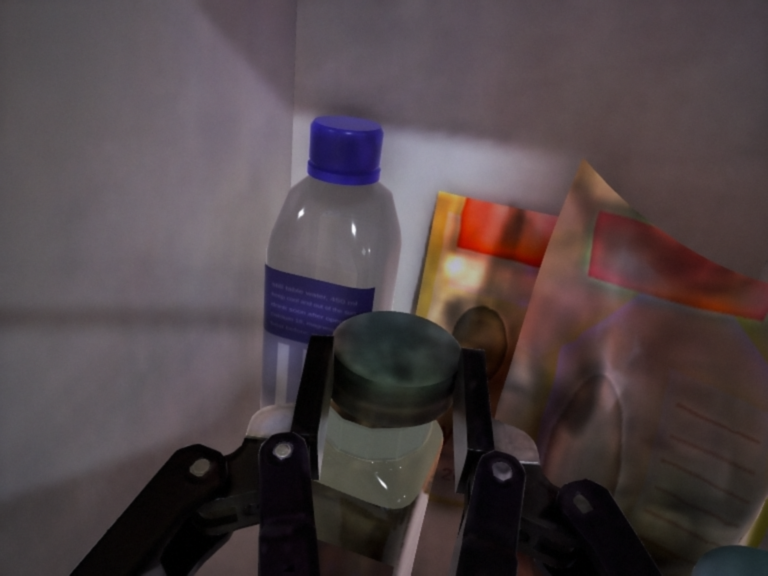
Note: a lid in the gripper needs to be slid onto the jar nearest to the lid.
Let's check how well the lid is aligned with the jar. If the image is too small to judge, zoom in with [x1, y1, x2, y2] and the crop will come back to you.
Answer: [260, 210, 530, 480]
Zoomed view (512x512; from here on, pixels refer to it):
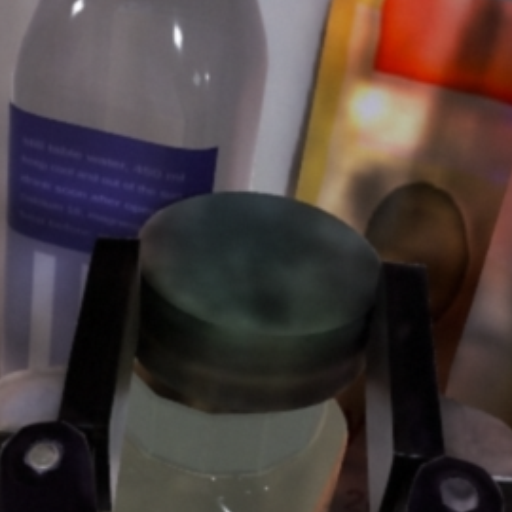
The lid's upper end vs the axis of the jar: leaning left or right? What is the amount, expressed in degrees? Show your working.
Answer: Leading end at (246, 327)
10 mm back along its center line: (254, 281)
If it were straight, that would be at (253, 281)
The difference has a component of 1.1 px right
At about 5.72 px/mm, that's 1.1 / 5.72 = 0.2 mm
Its upper end leans asin(0.2 / 10) = 1° that way, so its leading end points left
So: 1° right
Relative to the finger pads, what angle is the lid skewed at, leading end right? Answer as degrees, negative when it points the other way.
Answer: -3
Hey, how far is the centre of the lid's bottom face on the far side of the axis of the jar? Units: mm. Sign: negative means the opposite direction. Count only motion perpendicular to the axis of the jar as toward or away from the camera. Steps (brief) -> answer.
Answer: Leading end at (246, 327), jar at (222, 345)
Gap along the axis ≈ 2.1 mm
Pushed straight on, it lands at (245, 336)
Its miss has a component of 11.5 px away from the camera
Scale that way ≈ 3.47 px/mm
Offset = 11.5 / 3.47 = 3.3 mm
So: +3.3
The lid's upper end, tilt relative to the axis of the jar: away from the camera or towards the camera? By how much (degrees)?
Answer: 0°
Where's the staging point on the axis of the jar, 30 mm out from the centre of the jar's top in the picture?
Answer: (241, 199)
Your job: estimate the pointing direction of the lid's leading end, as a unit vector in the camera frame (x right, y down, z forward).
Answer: [-0.13, 0.88, 0.45]
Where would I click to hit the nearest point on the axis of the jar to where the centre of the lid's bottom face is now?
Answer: (224, 335)
